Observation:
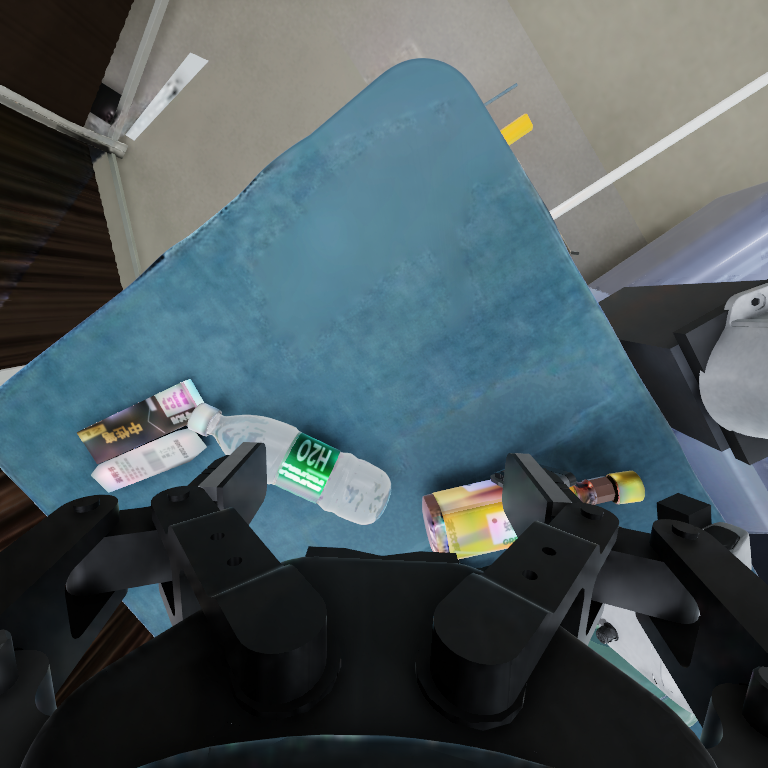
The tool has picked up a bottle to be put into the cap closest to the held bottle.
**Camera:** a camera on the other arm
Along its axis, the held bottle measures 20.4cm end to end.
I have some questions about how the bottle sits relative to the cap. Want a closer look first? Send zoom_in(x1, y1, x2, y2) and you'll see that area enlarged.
zoom_in(550, 430, 650, 530)
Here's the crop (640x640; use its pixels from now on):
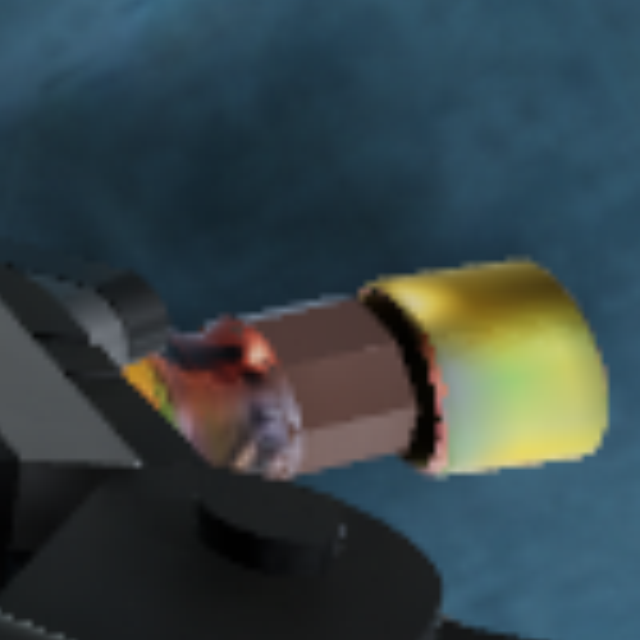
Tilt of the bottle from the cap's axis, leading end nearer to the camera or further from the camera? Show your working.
If it were straight, the bottle would be seen about 69° from end-on
It's seen about 62° from end-on
Its tail end leans 69 - 62 = 7° nearer to the camera, so its leading end points further from the camera
Answer: Further
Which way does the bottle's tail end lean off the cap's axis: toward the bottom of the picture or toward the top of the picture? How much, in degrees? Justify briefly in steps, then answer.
Leading end at [365, 372]
30 mm back along its center line: [200, 409]
If it were straight, that would be at [187, 397]
The difference has a component of 14.1 px toward the bottom of the picture
At about 6.16 px/mm, that's 14.1 / 6.16 = 2.3 mm
Its tail end leans asin(2.3 / 30) = 4° that way, so its leading end points toward the top of the picture
Answer: Down, 4°
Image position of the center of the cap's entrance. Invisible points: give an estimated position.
[394, 378]
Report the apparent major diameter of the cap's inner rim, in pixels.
179 px
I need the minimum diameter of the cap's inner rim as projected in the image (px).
68 px
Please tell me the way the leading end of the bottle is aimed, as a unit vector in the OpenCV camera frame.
[0.98, -0.20, 0.06]
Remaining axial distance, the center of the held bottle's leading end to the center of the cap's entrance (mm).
4.0 mm
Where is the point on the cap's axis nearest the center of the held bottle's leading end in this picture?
[370, 381]
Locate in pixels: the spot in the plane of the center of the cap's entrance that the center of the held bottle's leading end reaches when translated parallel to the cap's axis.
[389, 369]
